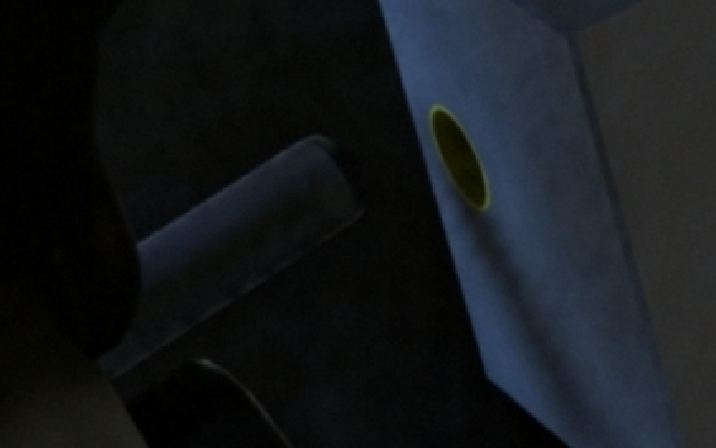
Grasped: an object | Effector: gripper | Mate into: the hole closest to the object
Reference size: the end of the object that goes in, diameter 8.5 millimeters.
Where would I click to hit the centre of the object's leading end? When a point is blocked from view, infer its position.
(355, 163)
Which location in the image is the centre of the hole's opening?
(459, 158)
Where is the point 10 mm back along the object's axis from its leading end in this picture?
(268, 219)
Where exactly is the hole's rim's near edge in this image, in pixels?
(474, 151)
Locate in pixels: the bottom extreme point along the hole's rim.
(482, 206)
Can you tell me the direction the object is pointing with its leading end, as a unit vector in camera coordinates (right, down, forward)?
[0.74, -0.49, 0.47]
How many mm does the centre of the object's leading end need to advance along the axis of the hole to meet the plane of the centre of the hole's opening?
8.0 mm
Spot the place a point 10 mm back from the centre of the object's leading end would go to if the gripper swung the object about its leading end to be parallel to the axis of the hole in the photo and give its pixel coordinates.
(255, 210)
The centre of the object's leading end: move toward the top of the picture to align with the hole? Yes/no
No
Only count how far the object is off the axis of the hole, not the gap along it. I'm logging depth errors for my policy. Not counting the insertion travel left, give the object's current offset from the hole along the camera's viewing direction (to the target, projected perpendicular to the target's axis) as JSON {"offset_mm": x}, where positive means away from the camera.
{"offset_mm": 2.5}
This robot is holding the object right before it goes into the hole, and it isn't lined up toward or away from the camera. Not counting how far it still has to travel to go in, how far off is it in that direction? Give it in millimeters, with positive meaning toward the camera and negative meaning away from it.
-2.5 mm
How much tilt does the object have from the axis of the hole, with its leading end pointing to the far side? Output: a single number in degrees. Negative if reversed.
10
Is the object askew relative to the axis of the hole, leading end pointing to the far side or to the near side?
Far side
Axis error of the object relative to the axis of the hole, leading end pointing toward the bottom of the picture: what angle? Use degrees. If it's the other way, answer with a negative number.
-7
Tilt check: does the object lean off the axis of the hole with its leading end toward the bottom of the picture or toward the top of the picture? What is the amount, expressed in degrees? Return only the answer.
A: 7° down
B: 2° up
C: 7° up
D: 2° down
C
